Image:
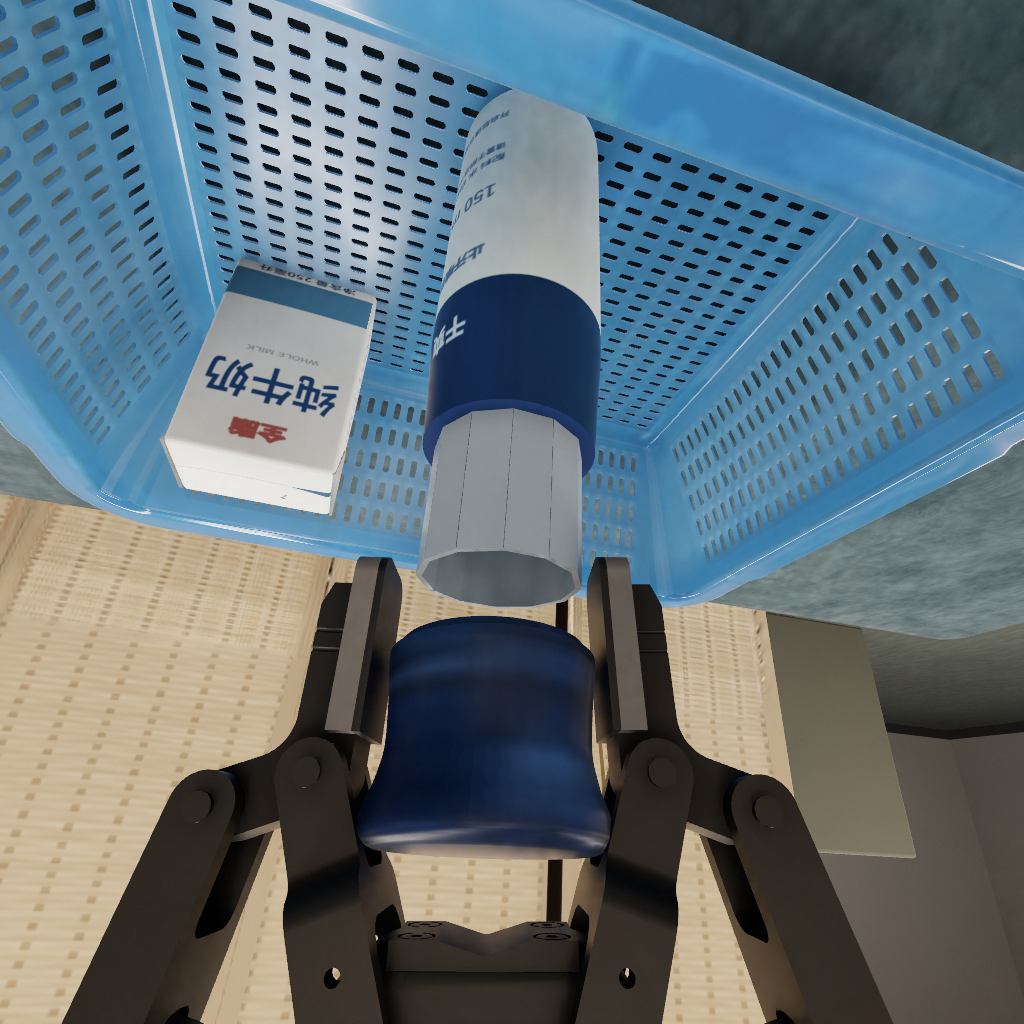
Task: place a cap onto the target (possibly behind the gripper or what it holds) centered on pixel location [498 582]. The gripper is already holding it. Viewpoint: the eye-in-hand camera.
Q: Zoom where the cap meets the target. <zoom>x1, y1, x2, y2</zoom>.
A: <zoom>250, 400, 750, 900</zoom>
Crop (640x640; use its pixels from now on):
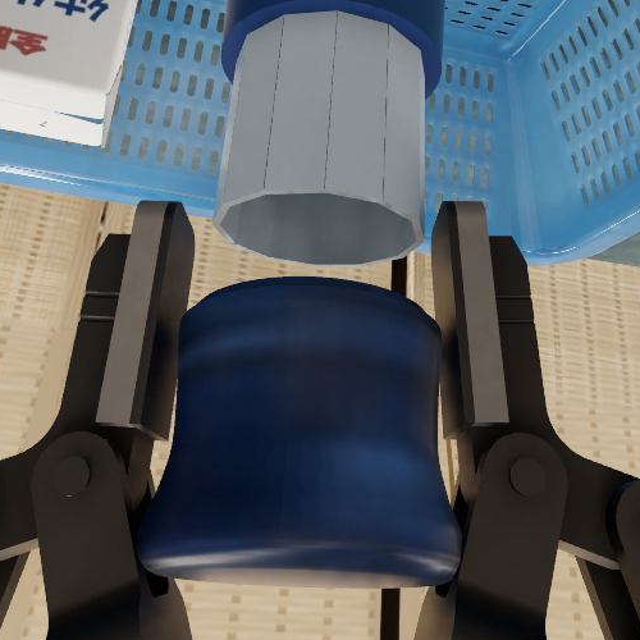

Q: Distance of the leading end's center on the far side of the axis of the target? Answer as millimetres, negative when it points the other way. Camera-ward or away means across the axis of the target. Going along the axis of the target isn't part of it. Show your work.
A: Leading end at [311, 324], target at [318, 233]
Gap along the axis ≈ 16.0 mm
Pushed straight on, it lands at [318, 238]
Its miss has a component of 5.3 px farther from the camera
Scale that way ≈ 1.94 px/mm
Offset = 5.3 / 1.94 = 2.7 mm
Answer: 2.7

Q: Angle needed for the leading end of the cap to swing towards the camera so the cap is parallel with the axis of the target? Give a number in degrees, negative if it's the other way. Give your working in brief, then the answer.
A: If it were straight, the cap would be seen about 76° from end-on
It's seen about 70° from end-on
Its tail end leans 76 - 70 = 6° closer to the camera, so its leading end points farther from the camera
Answer: 6
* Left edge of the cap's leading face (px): [194, 318]
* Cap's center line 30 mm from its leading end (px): [302, 513]
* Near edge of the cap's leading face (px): [314, 276]
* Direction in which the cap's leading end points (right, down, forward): [0.03, -0.83, 0.56]
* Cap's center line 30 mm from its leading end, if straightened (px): [297, 515]
